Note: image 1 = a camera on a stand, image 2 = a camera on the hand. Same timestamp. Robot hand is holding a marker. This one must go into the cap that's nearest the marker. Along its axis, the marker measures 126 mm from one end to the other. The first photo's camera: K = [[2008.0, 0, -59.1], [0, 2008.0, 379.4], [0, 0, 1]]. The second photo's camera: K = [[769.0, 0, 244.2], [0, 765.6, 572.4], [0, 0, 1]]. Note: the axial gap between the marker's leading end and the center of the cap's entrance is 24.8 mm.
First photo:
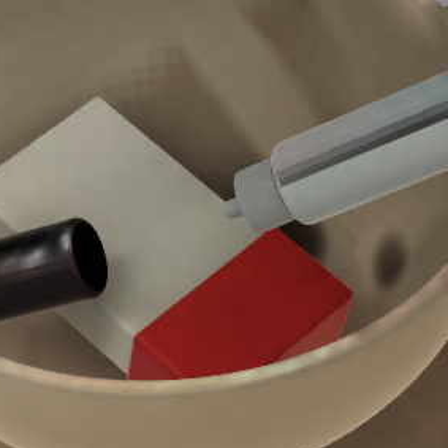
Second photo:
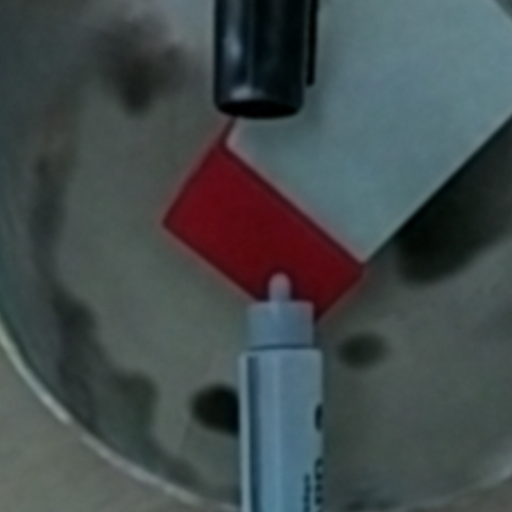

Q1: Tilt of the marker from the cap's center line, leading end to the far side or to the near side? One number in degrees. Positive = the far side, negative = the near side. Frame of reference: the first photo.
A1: 1.9
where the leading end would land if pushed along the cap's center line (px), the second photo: (285, 113)
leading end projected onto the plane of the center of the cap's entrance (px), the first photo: (98, 246)

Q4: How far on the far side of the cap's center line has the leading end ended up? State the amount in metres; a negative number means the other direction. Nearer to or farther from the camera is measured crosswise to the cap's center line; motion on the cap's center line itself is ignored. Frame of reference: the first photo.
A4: 0.004

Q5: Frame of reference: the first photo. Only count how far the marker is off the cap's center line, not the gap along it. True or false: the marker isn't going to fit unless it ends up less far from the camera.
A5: True
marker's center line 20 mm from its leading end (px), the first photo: (327, 170)
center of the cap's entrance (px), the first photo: (90, 256)
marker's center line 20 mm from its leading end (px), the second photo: (281, 390)

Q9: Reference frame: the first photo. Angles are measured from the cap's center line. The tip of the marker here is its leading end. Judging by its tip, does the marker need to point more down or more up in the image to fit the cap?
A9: up

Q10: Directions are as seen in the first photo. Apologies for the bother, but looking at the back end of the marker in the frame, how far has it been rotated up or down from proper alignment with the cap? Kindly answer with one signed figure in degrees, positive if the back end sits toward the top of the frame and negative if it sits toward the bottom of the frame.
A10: +7.0°
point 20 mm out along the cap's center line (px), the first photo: (192, 229)
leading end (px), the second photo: (279, 274)
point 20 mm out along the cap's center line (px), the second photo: (255, 243)
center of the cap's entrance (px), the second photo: (258, 110)
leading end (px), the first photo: (224, 212)
